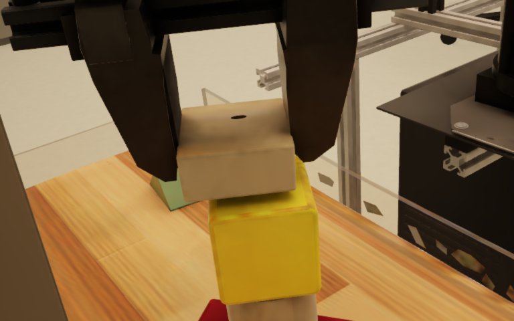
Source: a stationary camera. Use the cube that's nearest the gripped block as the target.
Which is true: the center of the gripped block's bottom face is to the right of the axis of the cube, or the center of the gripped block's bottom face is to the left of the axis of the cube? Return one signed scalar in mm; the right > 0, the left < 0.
-5.1
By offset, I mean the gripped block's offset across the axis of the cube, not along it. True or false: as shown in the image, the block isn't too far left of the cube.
False
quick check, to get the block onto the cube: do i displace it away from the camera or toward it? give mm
toward the camera, 3.4 mm
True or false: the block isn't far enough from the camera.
False
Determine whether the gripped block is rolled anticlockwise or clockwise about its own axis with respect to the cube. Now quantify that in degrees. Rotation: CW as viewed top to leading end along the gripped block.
0°
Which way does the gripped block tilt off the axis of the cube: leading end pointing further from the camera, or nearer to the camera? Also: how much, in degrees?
further, 1°
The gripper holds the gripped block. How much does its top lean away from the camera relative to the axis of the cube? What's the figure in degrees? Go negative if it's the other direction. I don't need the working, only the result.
-1
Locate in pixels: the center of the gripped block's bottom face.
(238, 169)
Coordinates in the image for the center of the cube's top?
(258, 183)
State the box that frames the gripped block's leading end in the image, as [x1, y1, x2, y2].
[184, 139, 297, 204]
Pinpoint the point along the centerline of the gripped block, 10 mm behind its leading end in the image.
(234, 137)
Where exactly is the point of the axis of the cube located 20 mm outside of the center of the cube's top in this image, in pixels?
(251, 118)
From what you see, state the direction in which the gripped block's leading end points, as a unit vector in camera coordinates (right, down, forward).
[0.10, 0.87, 0.49]
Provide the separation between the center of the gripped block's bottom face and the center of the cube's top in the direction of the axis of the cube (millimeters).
3.4 mm
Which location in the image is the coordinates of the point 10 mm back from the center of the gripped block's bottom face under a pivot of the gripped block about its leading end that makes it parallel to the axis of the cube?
(234, 137)
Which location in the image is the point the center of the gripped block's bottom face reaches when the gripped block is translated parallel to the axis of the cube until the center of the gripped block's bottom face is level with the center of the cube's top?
(239, 179)
